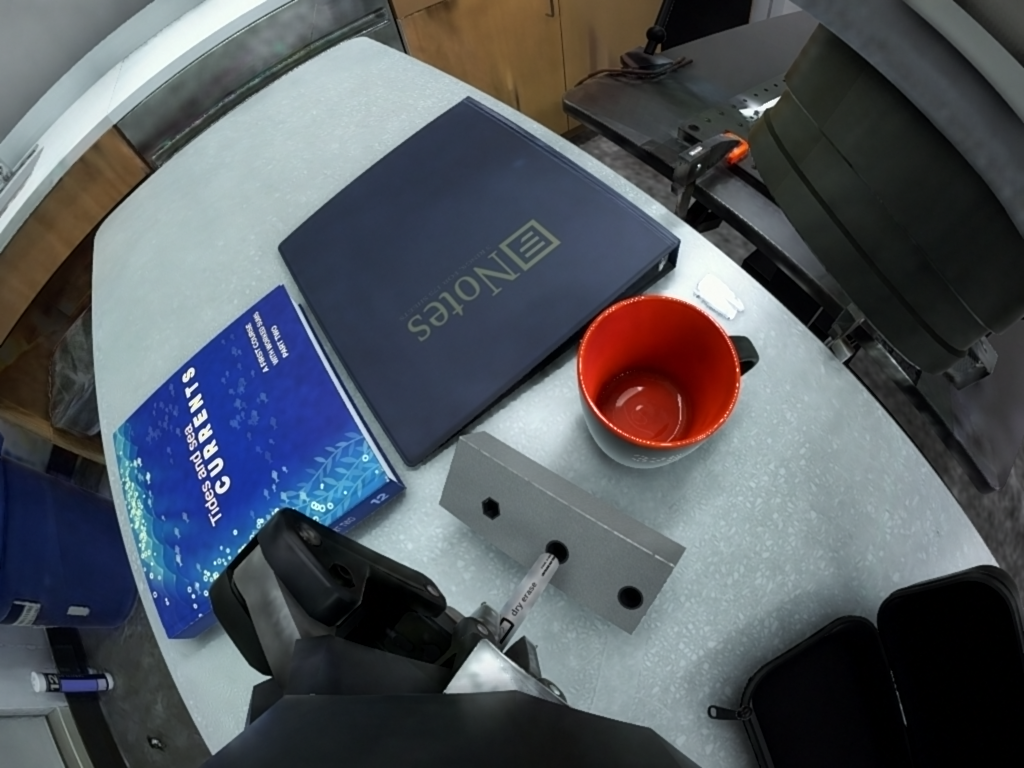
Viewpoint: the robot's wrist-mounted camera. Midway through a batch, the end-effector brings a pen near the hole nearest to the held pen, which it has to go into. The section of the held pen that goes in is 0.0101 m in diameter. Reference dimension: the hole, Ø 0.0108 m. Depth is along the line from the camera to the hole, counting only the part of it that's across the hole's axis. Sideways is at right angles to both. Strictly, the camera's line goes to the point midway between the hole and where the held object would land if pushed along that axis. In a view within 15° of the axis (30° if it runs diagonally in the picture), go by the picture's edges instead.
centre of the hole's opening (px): (557, 552)
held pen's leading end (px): (549, 561)
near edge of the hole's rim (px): (564, 547)
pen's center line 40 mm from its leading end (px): (512, 614)
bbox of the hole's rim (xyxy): [547, 542, 566, 562]
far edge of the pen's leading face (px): (542, 565)
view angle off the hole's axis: 35.8 degrees
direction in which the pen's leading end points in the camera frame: [0.43, -0.25, 0.87]
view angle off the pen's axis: 42.1 degrees
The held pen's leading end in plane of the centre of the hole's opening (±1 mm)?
no
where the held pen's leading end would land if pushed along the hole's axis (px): (563, 550)
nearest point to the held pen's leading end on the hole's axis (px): (542, 563)
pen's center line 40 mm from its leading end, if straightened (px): (500, 596)
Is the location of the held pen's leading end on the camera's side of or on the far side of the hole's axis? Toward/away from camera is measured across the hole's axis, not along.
camera's side
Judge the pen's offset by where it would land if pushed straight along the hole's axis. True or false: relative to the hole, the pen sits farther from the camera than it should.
False
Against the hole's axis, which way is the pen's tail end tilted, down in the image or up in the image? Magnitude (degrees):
down, 13.0 degrees
